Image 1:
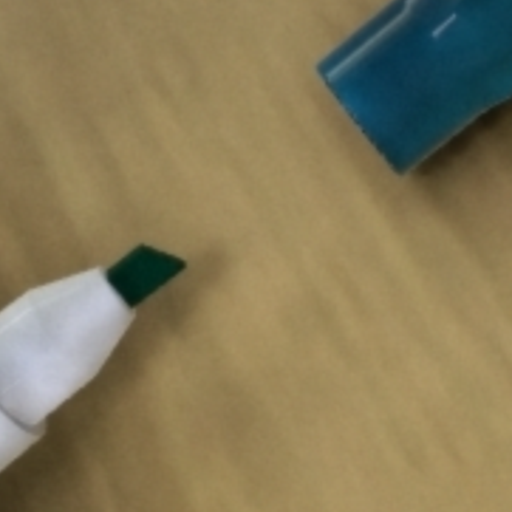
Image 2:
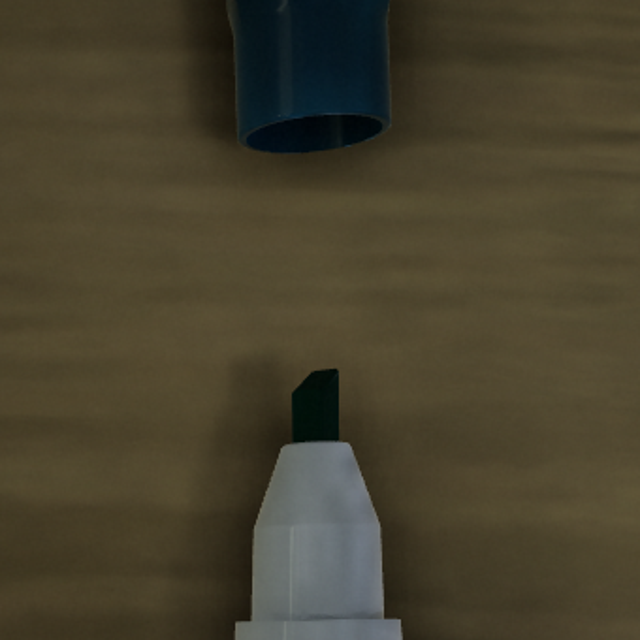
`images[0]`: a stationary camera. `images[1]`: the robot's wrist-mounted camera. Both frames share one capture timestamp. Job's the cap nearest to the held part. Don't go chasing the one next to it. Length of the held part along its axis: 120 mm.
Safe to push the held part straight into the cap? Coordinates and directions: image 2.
Yes. It's lined up and straight, so guide it straight in.
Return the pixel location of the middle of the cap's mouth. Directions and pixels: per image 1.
(356, 123)
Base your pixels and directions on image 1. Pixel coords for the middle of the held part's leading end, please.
(178, 254)
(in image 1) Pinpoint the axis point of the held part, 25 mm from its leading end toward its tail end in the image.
(4, 387)
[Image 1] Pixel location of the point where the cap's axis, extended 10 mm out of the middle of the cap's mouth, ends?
(279, 186)
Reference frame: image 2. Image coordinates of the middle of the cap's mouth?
(313, 134)
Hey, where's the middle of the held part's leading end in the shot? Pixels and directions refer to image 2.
(319, 367)
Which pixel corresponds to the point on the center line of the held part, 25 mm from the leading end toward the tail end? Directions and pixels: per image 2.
(321, 625)
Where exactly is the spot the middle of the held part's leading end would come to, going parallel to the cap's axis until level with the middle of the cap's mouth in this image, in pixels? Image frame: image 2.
(310, 130)
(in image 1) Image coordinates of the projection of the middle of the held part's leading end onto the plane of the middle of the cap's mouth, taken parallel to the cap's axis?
(348, 112)
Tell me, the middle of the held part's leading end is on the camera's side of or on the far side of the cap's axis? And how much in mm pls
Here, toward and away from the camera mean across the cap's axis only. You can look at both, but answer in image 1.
Camera's side, 1 mm
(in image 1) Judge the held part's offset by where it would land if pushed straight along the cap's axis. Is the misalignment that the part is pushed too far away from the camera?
No
